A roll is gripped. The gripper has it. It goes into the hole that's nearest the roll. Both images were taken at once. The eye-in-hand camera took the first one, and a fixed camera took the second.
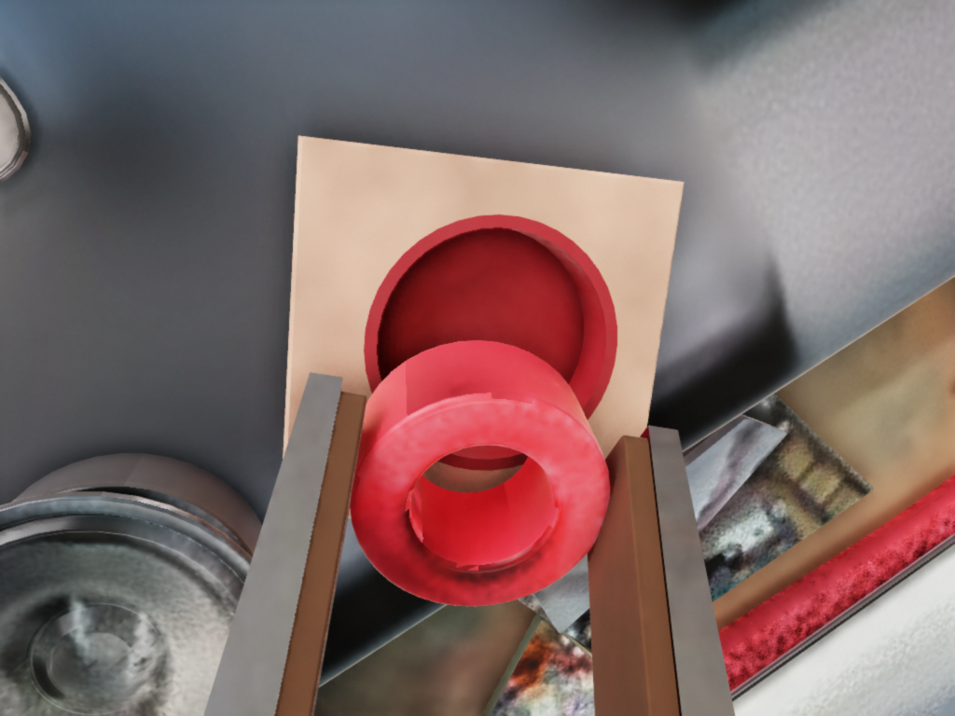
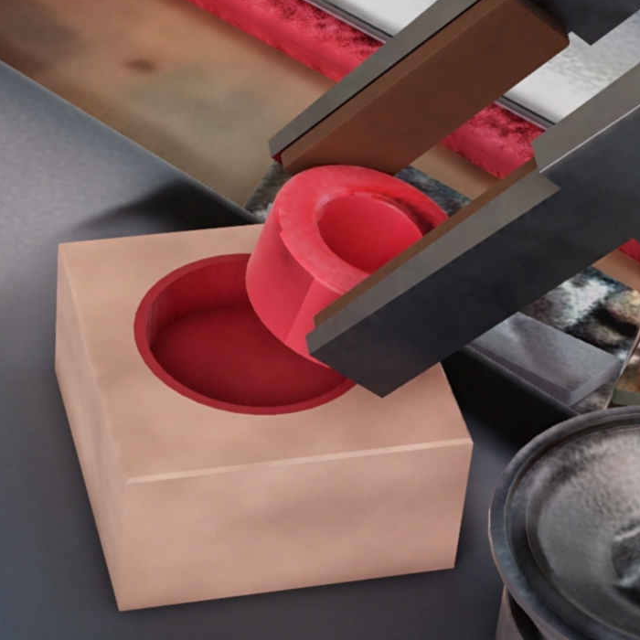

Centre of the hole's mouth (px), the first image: [495, 347]
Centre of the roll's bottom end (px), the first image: [471, 441]
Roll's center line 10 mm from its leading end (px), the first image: [478, 484]
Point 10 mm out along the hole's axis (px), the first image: [514, 362]
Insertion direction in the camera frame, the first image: [-0.22, -0.21, 0.95]
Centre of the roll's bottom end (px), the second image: [340, 304]
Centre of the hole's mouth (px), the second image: [255, 331]
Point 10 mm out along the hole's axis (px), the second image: [260, 282]
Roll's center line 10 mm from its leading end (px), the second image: [361, 258]
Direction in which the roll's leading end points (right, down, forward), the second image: [-0.33, 0.69, 0.64]
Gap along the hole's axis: 8 mm
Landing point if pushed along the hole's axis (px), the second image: [336, 341]
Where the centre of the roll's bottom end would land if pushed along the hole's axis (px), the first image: [460, 424]
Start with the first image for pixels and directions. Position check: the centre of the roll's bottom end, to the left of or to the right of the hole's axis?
Left
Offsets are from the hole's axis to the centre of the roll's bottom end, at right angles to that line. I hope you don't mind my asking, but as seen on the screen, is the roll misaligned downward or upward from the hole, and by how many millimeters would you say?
Downward, 11 mm
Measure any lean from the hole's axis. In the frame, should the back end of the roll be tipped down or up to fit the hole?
up
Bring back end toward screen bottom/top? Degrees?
Toward screen top, 13°
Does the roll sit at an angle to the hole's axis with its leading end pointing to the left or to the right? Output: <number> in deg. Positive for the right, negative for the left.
7
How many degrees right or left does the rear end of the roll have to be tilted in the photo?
7° right.
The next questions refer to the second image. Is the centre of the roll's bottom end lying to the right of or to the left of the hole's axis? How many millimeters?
Right, 12 mm
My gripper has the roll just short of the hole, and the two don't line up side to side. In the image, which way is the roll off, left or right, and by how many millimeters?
Right, 12 mm
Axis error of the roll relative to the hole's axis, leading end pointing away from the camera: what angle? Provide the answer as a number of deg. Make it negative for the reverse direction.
1
